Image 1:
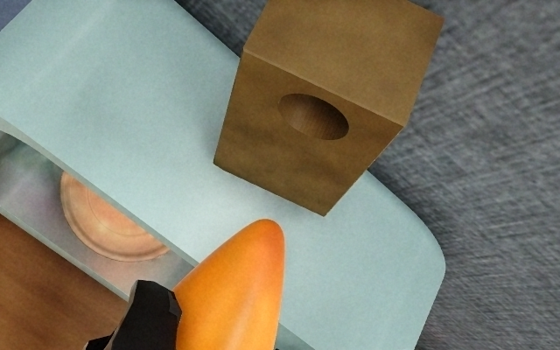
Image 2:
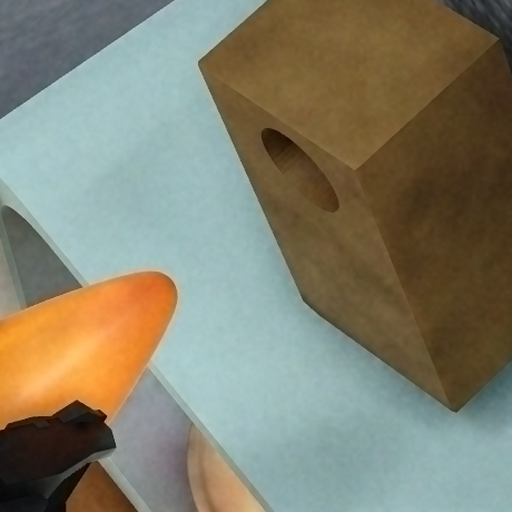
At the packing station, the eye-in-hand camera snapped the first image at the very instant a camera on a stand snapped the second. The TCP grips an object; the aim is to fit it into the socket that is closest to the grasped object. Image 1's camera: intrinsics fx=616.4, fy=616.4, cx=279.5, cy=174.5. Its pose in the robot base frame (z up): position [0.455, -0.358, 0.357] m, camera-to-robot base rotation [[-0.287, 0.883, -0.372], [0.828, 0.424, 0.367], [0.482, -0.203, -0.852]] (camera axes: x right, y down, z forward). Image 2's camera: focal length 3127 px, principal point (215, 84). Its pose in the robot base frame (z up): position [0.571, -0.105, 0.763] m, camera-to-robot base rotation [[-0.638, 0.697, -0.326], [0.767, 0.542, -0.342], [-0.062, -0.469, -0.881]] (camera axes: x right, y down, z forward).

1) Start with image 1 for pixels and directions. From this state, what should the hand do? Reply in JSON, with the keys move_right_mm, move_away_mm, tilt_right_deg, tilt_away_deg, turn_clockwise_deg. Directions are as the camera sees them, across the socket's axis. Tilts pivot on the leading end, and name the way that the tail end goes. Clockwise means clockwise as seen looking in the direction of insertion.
{"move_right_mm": -1.6, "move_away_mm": 3.0, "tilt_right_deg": 4, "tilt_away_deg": 0, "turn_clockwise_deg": 0}
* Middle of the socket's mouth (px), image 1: (312, 117)
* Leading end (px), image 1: (273, 221)
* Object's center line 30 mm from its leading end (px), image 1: (217, 326)
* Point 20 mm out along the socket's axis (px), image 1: (287, 176)
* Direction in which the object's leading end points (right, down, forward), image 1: [0.44, -0.80, 0.41]
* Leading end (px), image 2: (172, 280)
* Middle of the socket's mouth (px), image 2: (299, 170)
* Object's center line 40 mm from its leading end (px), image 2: (10, 412)
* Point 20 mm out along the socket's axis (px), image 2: (226, 236)
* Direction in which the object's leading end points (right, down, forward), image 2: [0.76, -0.61, 0.24]
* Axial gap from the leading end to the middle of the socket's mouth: 34.6 mm
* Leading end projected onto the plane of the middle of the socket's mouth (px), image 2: (300, 163)
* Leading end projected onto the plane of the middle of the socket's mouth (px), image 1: (320, 115)

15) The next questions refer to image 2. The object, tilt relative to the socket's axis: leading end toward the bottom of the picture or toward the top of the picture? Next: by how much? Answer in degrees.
Down, 3 degrees

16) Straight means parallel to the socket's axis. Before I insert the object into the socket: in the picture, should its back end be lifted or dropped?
Dropped
